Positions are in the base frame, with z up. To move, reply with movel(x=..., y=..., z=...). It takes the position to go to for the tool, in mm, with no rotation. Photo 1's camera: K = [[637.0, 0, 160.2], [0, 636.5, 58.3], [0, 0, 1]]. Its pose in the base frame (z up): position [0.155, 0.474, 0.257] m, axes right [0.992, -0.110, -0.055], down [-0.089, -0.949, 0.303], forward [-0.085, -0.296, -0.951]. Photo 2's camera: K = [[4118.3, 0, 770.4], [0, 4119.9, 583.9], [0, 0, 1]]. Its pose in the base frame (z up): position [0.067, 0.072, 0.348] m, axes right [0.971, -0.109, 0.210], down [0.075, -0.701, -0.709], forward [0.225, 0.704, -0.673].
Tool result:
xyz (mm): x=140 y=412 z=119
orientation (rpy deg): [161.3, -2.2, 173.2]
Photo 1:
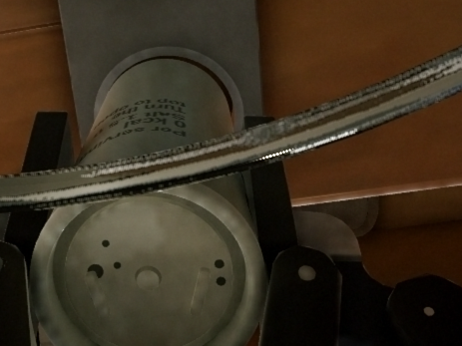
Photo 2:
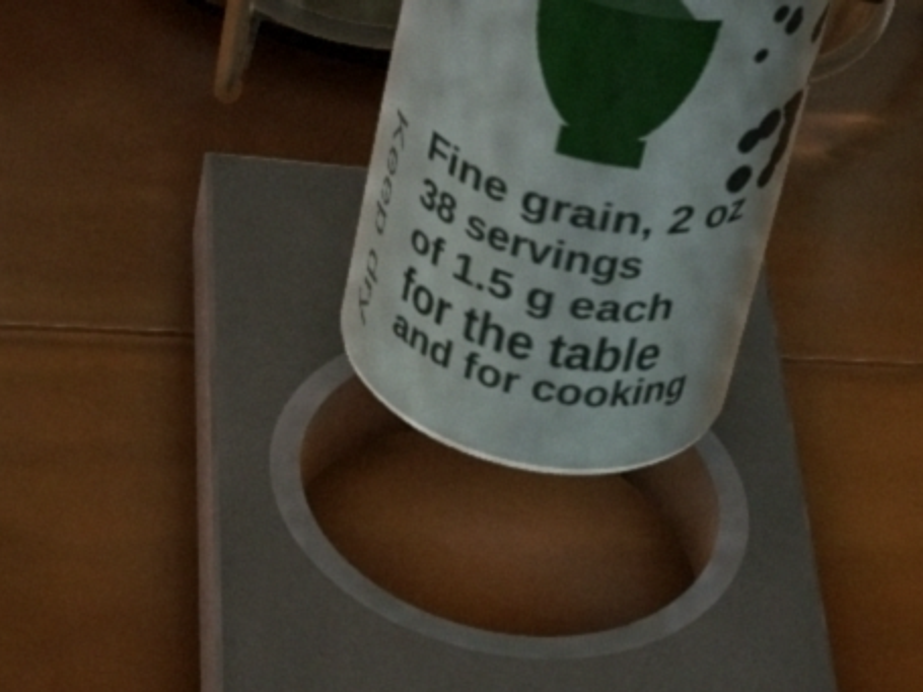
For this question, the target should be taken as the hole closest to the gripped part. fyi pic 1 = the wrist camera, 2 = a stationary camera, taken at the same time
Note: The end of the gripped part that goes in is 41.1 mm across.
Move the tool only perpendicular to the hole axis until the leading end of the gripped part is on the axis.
movel(x=140, y=407, z=119)
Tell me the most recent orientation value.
[161.3, -2.2, 173.2]
